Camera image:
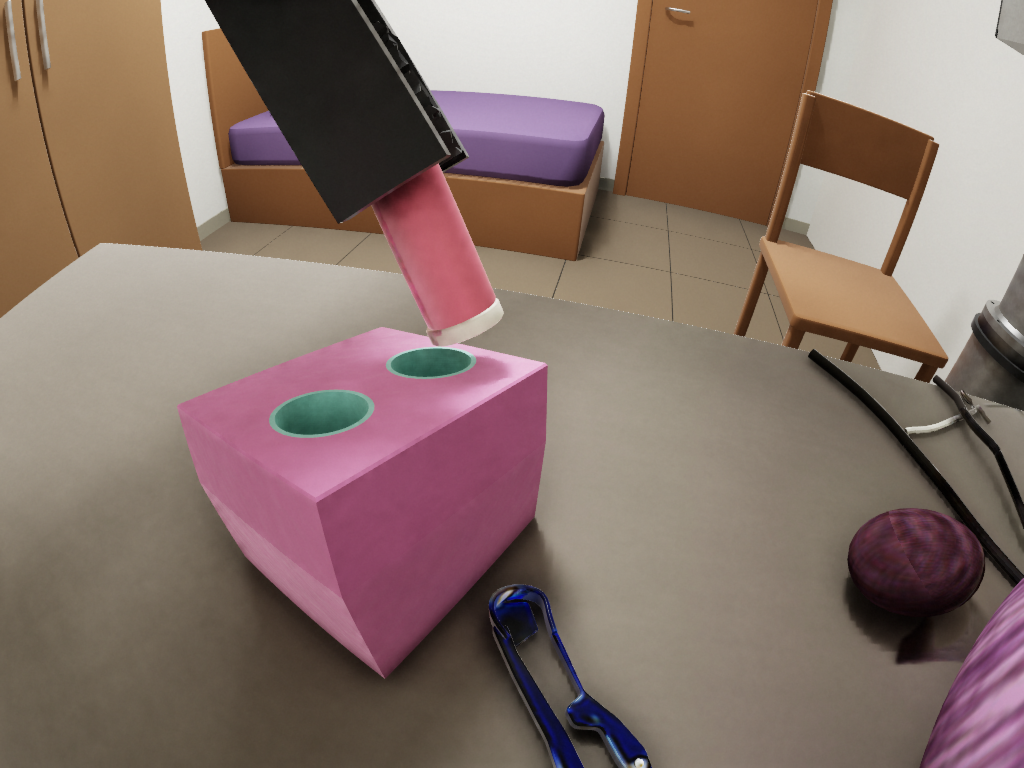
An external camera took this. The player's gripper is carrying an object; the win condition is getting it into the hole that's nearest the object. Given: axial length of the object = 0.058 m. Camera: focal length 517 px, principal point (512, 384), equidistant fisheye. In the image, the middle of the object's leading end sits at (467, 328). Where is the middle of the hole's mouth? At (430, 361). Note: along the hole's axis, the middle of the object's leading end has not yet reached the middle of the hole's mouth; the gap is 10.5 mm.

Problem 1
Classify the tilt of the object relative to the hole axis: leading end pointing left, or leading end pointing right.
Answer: right
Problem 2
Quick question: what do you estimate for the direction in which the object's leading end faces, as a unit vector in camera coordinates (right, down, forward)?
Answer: [0.37, 0.85, 0.38]
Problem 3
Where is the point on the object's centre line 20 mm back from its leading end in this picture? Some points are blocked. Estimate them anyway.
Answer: (437, 260)
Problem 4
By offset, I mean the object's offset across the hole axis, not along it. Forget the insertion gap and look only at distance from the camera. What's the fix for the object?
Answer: Move it away from the camera.
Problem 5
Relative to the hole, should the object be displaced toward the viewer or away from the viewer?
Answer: Away from the viewer
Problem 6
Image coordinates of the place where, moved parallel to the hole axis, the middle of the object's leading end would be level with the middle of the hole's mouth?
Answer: (469, 365)
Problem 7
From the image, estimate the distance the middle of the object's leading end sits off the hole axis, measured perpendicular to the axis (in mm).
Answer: 12
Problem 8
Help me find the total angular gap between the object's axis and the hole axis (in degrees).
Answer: 21
